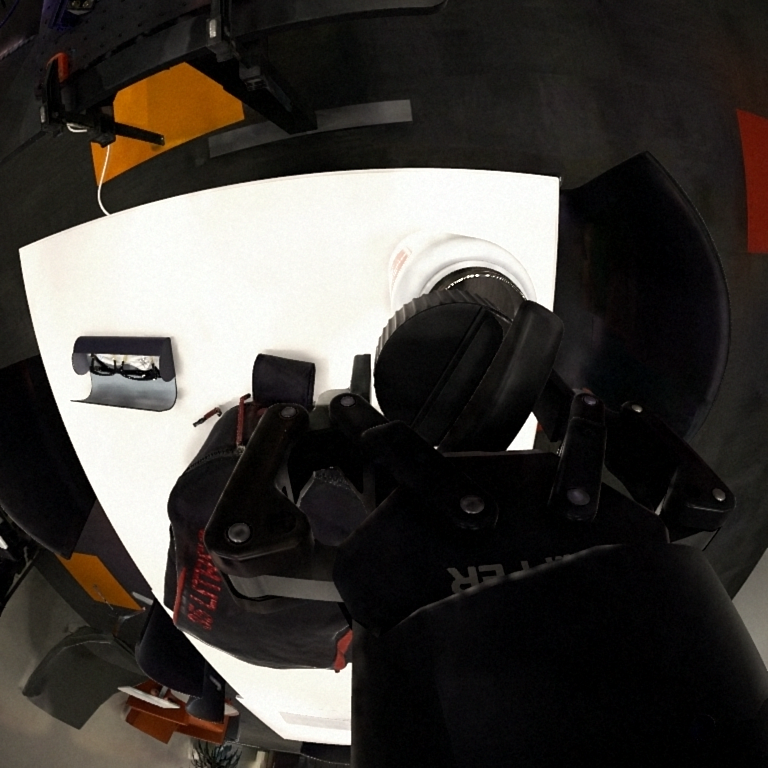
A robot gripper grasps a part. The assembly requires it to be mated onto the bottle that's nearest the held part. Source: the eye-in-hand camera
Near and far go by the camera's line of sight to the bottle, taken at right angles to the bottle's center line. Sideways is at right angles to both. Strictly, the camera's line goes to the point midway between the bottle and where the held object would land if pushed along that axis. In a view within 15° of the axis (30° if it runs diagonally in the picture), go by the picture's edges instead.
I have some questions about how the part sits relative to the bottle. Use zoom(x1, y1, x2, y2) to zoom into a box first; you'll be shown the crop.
zoom(250, 210, 590, 550)
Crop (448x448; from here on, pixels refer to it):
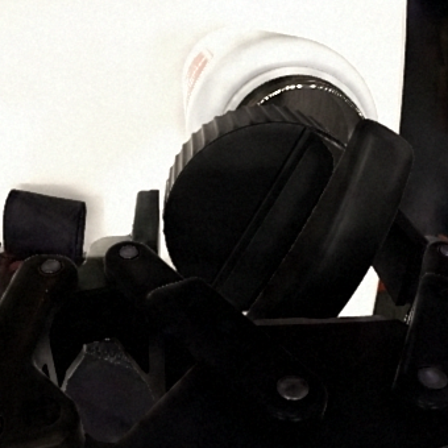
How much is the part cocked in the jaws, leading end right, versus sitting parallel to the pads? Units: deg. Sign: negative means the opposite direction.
-0.2
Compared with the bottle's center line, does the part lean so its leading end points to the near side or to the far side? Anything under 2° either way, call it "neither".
Near side
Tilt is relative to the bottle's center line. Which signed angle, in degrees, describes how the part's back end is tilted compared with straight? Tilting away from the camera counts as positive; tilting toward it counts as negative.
+4.0°
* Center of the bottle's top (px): (304, 156)
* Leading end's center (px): (260, 196)
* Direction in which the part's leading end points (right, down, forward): [-0.02, -0.48, 0.88]
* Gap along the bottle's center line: 0.0187 m
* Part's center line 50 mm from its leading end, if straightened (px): (287, 264)
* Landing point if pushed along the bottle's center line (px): (253, 179)
